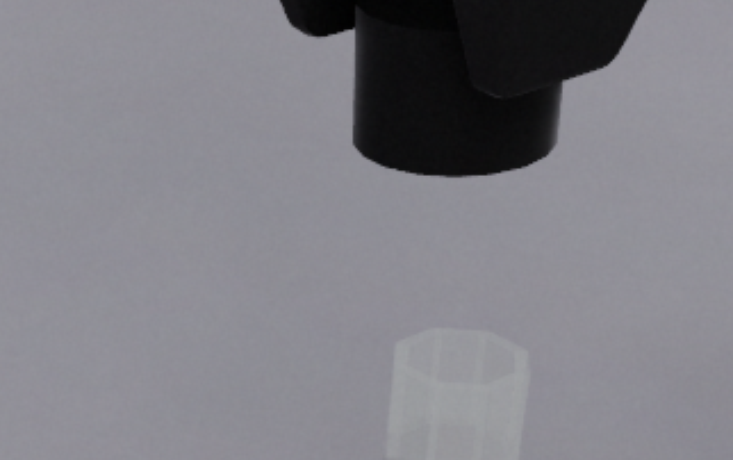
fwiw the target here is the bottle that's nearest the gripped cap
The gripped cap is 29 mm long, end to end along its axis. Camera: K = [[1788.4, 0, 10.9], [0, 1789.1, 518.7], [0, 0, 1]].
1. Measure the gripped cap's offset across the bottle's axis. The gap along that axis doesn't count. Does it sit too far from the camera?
No.
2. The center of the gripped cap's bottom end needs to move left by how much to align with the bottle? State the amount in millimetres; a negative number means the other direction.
-2.9
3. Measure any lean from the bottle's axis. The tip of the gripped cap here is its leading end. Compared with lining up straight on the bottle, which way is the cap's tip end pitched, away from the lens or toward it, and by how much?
Away from the lens, 2.7°
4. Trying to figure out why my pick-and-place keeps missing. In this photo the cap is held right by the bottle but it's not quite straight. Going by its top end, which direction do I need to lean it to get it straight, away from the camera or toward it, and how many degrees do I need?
Away from the camera, 2.7°
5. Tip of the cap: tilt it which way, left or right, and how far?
1.7° to the left
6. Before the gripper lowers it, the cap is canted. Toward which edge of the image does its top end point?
Left
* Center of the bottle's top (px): [462, 358]
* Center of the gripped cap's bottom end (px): [453, 138]
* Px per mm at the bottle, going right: 10.2
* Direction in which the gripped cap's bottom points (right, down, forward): [0.08, 0.82, 0.56]
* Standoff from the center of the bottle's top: 24.4 mm
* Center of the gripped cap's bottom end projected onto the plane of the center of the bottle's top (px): [430, 374]
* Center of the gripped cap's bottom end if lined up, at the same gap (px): [487, 124]
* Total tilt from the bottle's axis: 3.1 degrees
